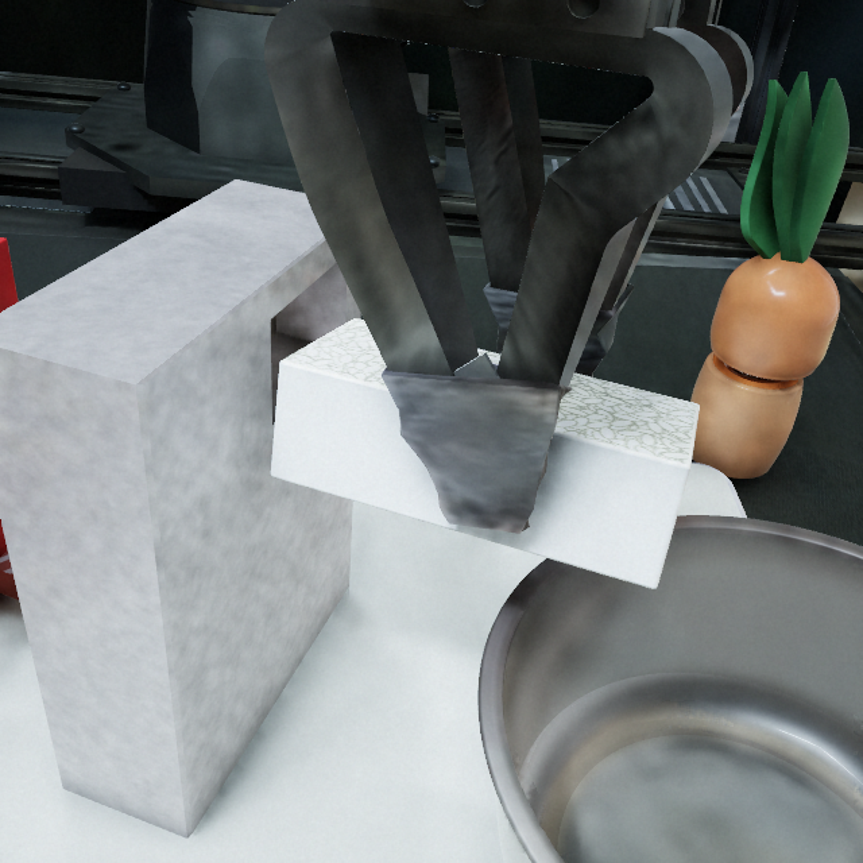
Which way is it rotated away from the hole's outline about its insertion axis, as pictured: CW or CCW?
CW

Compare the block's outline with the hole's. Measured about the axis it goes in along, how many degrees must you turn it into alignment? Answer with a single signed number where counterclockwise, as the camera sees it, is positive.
+11 degrees

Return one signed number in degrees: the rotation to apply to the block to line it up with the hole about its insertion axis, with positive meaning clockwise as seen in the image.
-11

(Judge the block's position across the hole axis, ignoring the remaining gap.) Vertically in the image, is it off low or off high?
Low

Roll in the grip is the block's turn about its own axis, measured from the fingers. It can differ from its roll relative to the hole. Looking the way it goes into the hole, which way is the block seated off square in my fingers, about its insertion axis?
Clockwise

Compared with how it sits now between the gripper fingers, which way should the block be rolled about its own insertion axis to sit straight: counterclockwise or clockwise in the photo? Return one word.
counterclockwise

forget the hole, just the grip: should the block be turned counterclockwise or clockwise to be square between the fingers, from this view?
counterclockwise

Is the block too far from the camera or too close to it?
Too close to the camera, by 10 mm.

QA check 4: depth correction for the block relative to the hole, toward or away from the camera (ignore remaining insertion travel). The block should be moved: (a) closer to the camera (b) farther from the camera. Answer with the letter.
b
